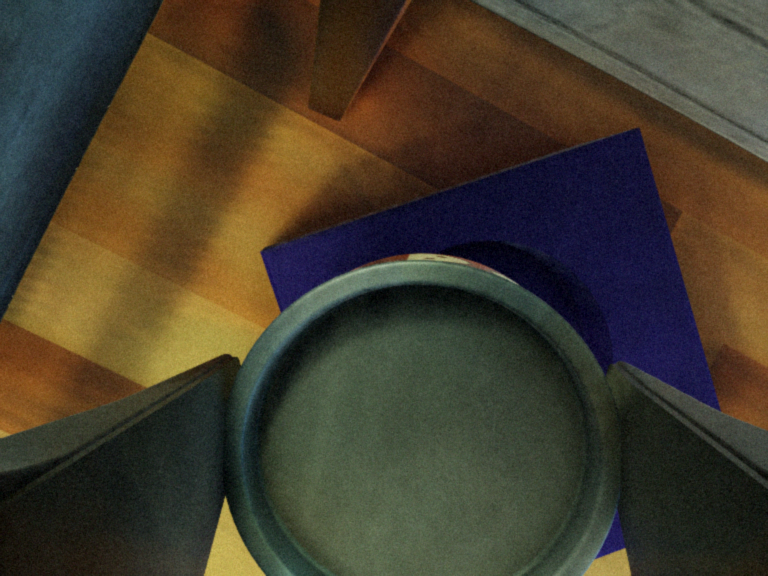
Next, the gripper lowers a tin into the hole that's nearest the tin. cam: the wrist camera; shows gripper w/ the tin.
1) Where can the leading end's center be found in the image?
x=423, y=407
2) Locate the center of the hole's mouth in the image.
x=489, y=368
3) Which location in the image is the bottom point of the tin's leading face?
x=423, y=554
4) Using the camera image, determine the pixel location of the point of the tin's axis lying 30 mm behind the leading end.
x=419, y=456
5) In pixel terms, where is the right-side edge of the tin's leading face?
x=580, y=411
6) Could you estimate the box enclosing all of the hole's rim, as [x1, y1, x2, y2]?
[361, 240, 613, 493]
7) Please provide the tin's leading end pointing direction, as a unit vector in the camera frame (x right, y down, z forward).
[0.07, -0.13, 0.99]
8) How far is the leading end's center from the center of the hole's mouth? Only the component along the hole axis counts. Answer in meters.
0.037 m
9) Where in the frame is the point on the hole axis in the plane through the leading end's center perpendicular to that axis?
x=532, y=399
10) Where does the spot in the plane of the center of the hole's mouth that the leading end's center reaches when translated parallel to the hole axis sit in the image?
x=399, y=375
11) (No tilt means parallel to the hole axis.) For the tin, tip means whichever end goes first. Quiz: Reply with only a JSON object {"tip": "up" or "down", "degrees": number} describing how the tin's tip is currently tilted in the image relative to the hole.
{"tip": "up", "degrees": 3}
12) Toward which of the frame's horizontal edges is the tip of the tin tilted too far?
Toward the top edge
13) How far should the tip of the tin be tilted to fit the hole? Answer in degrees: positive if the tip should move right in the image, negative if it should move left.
-10°
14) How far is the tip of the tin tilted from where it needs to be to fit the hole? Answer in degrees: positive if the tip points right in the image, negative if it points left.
+10°
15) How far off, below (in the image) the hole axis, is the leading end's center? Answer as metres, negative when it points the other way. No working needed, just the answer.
0.001
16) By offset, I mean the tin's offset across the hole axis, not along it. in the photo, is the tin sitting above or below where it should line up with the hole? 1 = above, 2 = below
2
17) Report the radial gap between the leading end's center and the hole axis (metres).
0.022 m
